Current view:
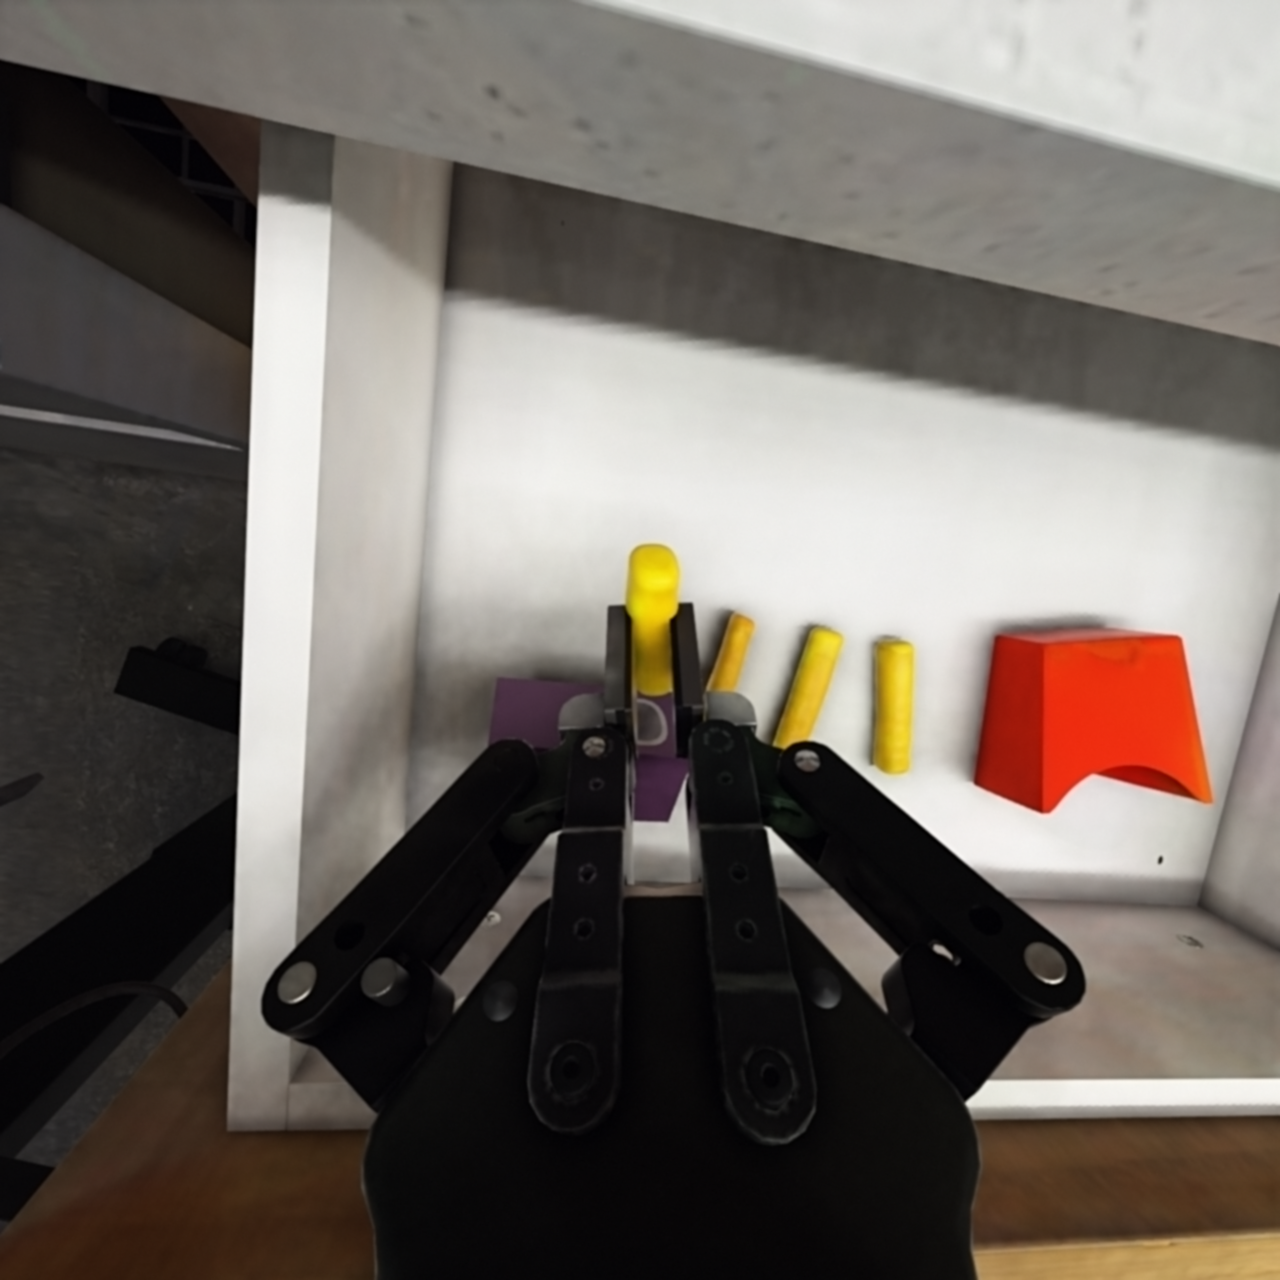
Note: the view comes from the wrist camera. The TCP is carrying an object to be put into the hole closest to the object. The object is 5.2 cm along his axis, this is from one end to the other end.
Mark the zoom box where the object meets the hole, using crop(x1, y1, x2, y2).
crop(450, 510, 770, 830)
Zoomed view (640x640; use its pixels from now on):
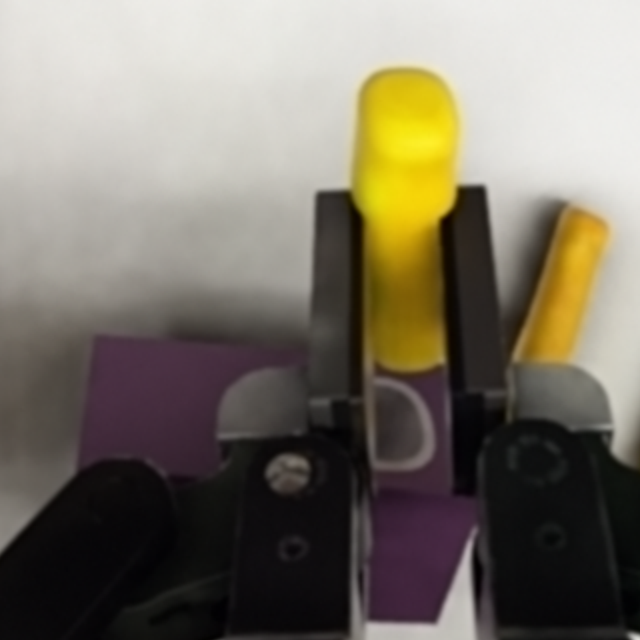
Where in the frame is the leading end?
(405, 340)
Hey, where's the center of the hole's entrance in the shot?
(372, 419)
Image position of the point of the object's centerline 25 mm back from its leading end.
(406, 239)
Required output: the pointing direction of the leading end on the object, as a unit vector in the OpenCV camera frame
[0.01, 0.62, 0.79]
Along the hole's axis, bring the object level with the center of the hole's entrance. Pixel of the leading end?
(386, 407)
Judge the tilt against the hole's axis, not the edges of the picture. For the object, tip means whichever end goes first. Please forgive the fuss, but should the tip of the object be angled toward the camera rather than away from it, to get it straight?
Yes
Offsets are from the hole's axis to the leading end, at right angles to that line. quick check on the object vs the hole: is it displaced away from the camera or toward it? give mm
away from the camera, 3.6 mm
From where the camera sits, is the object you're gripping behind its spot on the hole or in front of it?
Behind
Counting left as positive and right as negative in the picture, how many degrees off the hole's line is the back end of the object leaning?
8.9°
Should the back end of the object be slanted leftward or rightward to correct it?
It should be slanted rightward.
